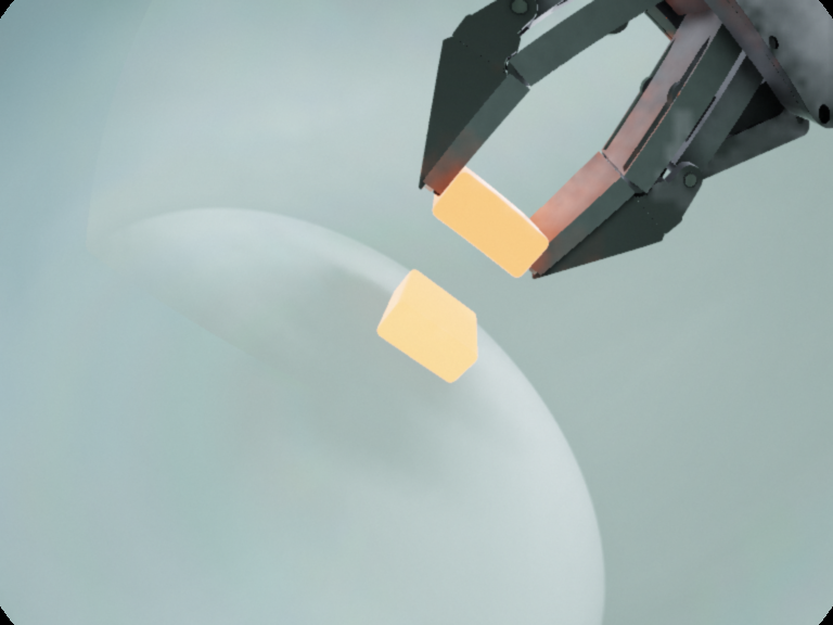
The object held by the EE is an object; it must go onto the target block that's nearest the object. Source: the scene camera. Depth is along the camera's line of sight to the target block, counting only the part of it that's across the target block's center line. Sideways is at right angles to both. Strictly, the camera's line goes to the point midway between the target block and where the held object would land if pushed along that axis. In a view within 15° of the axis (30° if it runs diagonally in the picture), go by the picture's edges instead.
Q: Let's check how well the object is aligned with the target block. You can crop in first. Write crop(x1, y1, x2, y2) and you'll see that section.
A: crop(280, 130, 590, 440)
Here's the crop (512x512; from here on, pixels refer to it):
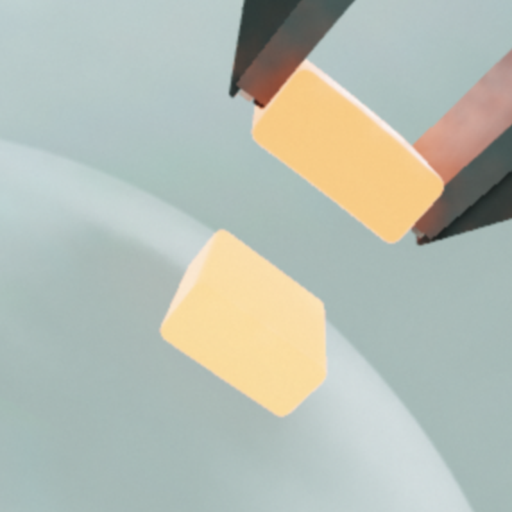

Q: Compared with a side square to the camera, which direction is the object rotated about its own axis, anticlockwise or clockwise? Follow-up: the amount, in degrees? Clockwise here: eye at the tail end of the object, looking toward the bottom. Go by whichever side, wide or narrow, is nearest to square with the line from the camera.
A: anticlockwise, 14°

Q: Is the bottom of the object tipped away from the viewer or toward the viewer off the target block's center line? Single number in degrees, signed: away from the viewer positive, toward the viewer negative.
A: -1

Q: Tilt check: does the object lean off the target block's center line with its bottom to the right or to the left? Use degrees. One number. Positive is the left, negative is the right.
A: 0

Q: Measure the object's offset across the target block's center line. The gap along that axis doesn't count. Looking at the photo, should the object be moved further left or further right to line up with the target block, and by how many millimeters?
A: Further right, 9.3 mm

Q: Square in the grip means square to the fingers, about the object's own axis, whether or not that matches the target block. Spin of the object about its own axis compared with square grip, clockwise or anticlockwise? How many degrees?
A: anticlockwise, 2°
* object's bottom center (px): [316, 169]
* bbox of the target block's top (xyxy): [198, 224, 330, 377]
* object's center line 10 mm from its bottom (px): [350, 128]
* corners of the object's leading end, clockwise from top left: [251, 105], [365, 193], [393, 250], [246, 138]
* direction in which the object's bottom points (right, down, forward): [-0.59, 0.69, 0.43]
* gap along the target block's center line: 25.9 mm
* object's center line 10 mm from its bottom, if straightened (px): [351, 129]
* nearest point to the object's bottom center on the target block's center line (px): [355, 200]
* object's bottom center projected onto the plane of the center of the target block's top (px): [233, 268]
